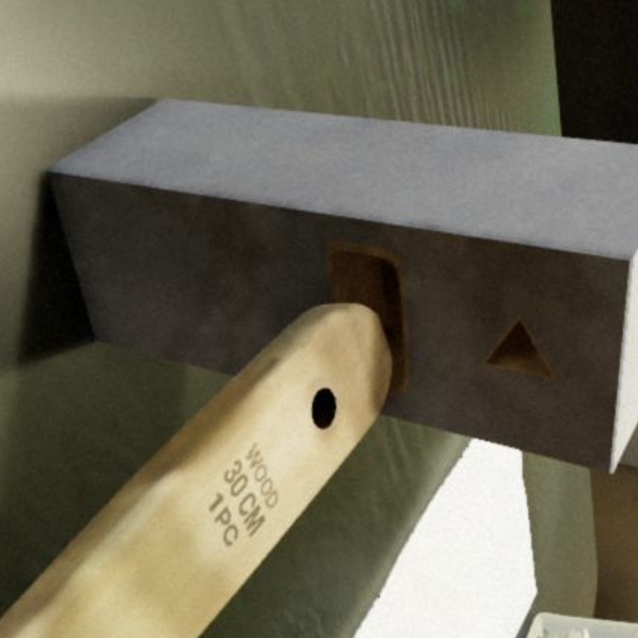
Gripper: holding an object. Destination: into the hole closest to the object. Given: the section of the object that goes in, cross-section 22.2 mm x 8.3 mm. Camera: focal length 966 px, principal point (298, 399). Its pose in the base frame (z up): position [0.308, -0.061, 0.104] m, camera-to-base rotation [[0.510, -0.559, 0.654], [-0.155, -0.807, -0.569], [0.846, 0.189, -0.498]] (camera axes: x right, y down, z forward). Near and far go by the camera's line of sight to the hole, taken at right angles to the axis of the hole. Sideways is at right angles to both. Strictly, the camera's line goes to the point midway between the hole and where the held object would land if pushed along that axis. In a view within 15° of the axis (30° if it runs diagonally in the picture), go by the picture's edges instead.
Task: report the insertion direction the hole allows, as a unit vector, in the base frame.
[1.00, 0.00, 0.00]
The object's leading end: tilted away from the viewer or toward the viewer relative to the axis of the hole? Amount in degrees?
toward, 1 degree
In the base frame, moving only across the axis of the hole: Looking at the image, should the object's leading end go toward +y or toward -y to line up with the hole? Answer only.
-y
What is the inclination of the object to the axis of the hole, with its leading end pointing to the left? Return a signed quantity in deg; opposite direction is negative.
1
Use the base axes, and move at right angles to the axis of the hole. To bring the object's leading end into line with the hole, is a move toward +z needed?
no
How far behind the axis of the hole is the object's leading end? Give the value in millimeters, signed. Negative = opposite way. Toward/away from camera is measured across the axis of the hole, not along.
-3
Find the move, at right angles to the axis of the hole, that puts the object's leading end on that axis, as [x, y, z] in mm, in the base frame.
[0.0, -1.1, -2.9]
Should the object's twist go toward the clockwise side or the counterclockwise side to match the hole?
clockwise
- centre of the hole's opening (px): (369, 321)
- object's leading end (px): (369, 334)
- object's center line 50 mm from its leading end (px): (203, 527)
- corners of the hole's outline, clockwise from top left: (329, 248), (398, 260), (406, 391), (343, 376)
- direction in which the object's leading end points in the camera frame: [0.50, -0.57, 0.65]
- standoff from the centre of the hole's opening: 5 mm
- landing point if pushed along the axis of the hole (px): (383, 319)
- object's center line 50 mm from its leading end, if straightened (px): (200, 523)
